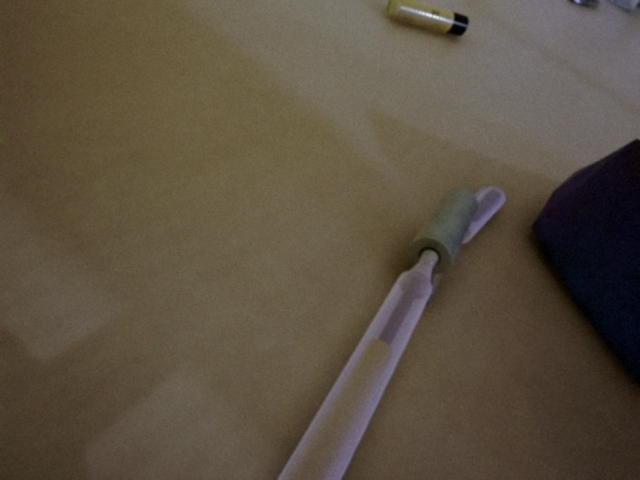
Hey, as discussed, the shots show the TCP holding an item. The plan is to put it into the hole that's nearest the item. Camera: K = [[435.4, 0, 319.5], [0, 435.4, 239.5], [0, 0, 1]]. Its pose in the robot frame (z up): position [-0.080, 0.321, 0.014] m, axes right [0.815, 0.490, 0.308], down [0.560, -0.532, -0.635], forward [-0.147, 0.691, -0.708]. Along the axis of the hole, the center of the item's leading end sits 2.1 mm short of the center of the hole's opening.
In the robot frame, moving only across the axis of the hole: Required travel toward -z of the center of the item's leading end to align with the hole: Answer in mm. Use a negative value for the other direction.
1.8

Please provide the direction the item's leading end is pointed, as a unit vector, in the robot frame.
[0.00, 1.00, -0.06]
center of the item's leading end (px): (430, 256)

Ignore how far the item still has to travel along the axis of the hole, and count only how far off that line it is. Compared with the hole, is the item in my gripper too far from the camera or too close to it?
It's too close to the camera.
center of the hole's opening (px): (429, 256)
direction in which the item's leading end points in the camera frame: [0.47, -0.50, 0.73]
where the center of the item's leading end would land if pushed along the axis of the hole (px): (432, 253)
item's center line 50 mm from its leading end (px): (370, 366)

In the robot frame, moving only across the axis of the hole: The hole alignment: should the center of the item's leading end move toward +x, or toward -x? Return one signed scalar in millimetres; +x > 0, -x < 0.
0.0

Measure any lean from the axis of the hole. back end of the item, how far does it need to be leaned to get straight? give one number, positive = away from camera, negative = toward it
+3.2°

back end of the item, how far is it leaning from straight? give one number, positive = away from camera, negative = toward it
-3.2°

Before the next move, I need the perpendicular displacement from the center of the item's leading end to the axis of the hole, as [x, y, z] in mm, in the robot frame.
[0.0, 0.0, -1.8]
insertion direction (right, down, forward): [0.49, -0.53, 0.69]

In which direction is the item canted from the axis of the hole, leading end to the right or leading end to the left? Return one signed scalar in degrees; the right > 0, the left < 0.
-0.6
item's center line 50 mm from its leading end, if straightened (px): (365, 371)
